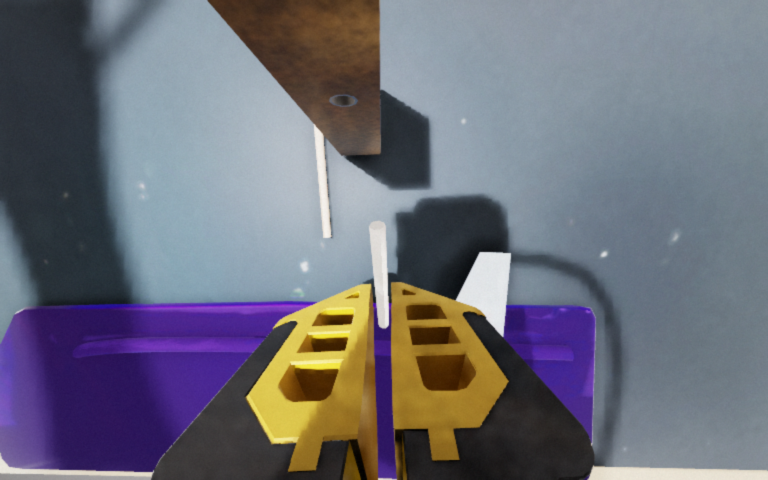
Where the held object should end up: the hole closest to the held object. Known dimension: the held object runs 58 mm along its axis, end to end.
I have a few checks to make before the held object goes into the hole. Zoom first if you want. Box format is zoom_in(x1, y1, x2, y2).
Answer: zoom_in(190, 70, 470, 350)
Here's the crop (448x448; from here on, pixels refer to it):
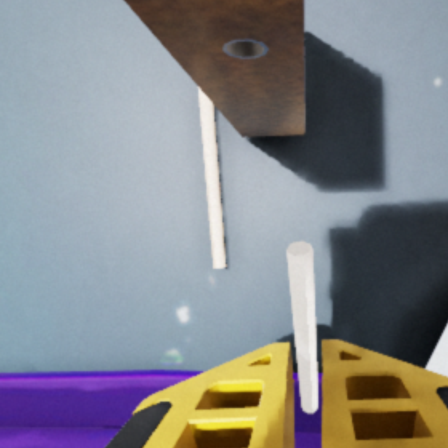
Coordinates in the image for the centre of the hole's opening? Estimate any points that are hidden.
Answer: (245, 49)
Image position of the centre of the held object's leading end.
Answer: (299, 248)
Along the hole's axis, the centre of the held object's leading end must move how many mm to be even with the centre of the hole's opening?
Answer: 31.3 mm
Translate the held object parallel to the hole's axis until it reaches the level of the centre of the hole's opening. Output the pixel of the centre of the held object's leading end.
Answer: (291, 68)
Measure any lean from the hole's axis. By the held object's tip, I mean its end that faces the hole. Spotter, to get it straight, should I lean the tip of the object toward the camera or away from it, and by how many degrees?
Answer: Away from the camera, 32°
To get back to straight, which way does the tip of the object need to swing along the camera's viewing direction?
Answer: Away from the camera
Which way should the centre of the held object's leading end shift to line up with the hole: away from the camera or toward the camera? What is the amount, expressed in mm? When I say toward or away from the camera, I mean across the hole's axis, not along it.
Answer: toward, 8.0 mm
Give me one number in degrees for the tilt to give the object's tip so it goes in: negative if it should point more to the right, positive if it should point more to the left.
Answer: -2°
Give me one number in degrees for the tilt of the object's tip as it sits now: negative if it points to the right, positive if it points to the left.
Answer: +2°
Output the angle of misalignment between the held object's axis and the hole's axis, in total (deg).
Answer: 32°
